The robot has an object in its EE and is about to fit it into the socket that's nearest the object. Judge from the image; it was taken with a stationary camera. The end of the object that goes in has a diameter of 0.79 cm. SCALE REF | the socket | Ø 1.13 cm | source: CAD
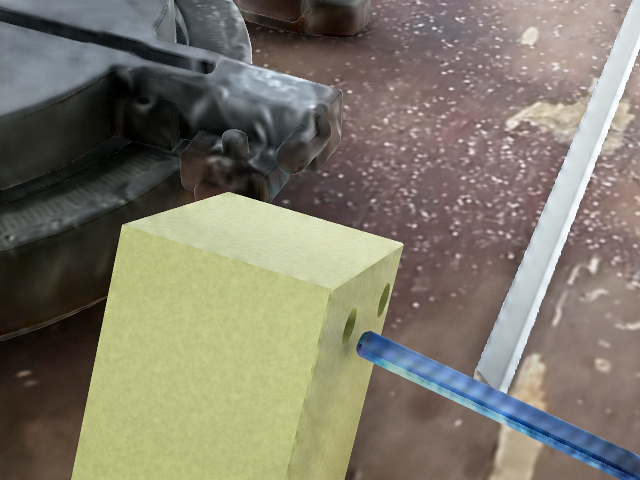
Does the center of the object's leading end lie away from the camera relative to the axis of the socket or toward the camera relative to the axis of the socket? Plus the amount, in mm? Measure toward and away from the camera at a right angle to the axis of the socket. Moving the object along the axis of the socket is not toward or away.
5 mm away
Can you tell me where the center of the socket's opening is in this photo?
[349, 326]
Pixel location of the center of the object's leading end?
[360, 341]
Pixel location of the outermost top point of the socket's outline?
[355, 307]
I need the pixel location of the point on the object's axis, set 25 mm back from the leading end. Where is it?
[441, 379]
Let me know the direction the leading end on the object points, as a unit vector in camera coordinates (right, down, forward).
[-0.88, -0.39, 0.27]
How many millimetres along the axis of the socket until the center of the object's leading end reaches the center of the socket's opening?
3 mm
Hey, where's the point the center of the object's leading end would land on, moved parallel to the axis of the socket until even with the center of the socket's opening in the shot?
[350, 338]
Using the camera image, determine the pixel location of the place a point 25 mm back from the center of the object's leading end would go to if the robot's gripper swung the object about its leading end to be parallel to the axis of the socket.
[445, 368]
